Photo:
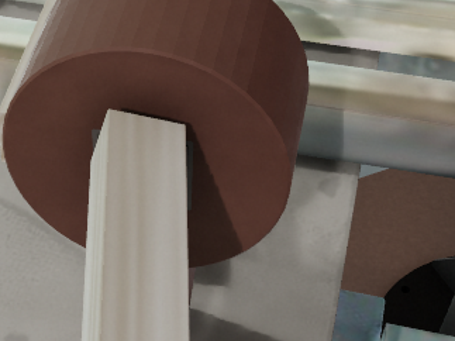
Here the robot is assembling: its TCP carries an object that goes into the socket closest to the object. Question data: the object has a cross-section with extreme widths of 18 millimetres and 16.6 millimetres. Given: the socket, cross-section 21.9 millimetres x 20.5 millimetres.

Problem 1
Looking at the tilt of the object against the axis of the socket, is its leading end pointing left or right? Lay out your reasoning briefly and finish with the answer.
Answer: Leading end at (137, 142)
50 mm back along its center line: (134, 318)
If it were straight, that would be at (84, 309)
The difference has a component of 50.1 px right
At about 4.97 px/mm, that's 50.1 / 4.97 = 10.1 mm
Its rear end leans asin(10.1 / 50) = 12° that way, so its leading end points left
So: Left
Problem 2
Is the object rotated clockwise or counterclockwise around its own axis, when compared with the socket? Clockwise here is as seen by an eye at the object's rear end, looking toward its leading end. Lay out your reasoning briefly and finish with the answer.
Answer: Across its leading end, its midline runs from (99, 134) to (175, 150)
Matched to the socket, that would run from (98, 143) to (177, 141)
So it's rolled about 17° clockwise
So: Clockwise
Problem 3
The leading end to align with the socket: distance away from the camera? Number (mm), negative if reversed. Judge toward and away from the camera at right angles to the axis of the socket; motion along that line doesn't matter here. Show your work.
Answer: Leading end at (137, 142), socket at (142, 170)
Gap along the axis ≈ 6.4 mm
Pushed straight in, it lands at (143, 123)
Its miss has a component of 45.0 px towards the camera
Scale that way ≈ 3.11 px/mm
Offset = 45.0 / 3.11 = 14.5 mm
So: 14.5
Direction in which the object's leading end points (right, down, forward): [0.04, -0.82, 0.57]
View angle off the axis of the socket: 45°
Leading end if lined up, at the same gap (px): (137, 189)
